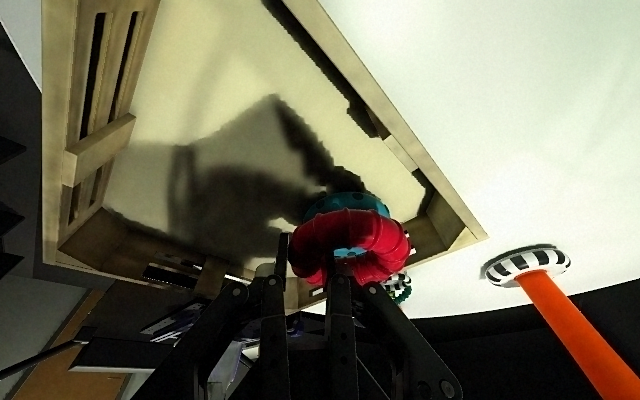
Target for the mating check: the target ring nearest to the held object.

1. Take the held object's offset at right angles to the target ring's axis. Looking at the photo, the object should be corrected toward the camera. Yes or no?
No
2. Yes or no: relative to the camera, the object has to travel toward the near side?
No
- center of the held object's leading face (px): [344, 238]
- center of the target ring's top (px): [347, 238]
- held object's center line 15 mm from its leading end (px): [346, 254]
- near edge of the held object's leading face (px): [339, 206]
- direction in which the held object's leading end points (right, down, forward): [-0.02, -0.71, 0.70]
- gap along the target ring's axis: 22.3 mm
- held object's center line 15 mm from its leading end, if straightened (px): [347, 254]
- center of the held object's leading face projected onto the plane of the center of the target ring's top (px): [341, 218]
